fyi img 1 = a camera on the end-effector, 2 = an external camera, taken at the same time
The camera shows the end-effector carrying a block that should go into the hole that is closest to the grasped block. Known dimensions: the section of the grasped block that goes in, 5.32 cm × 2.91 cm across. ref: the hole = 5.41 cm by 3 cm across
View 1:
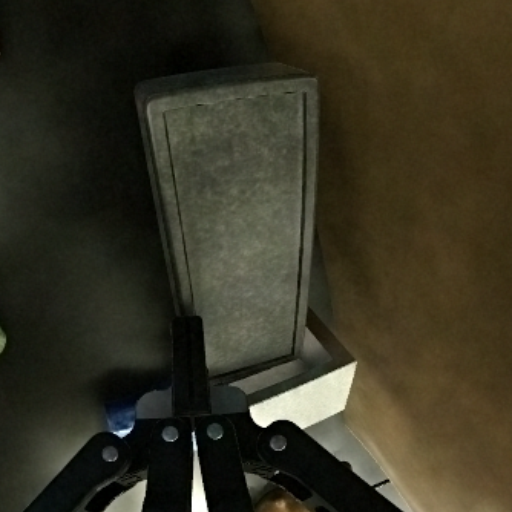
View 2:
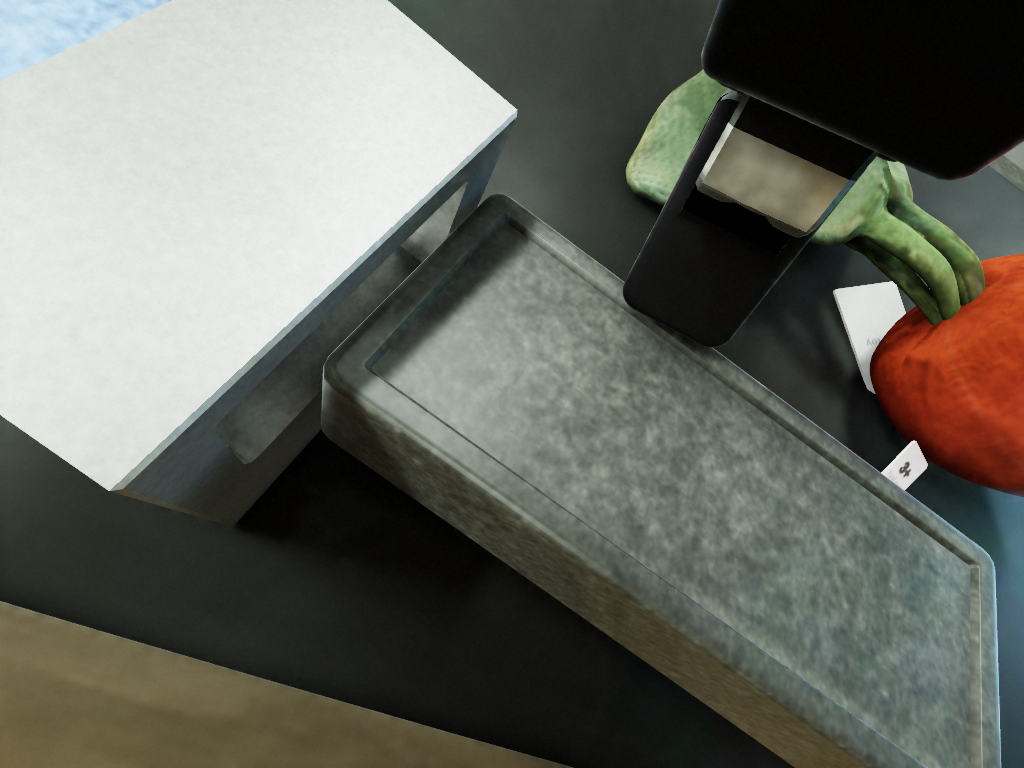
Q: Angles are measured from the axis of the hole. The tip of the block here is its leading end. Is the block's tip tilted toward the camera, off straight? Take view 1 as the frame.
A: No.
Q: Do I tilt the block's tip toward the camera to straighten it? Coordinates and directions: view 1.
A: Yes.
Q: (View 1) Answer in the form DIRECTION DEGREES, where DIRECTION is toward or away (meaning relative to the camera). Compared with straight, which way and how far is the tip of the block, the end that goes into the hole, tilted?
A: away 3
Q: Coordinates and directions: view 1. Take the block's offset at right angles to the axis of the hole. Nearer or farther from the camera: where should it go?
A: nearer
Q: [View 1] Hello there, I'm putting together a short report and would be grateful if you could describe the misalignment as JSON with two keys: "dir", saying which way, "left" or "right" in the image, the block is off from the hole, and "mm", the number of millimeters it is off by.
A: {"dir": "left", "mm": 14.5}
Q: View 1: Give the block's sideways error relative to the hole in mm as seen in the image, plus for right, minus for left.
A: -14.5 mm
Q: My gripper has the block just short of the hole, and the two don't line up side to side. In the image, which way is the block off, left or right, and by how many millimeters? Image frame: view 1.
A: Left, 14.5 mm
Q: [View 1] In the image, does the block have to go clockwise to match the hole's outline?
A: No.
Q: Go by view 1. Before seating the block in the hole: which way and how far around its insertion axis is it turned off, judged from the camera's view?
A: clockwise 5°
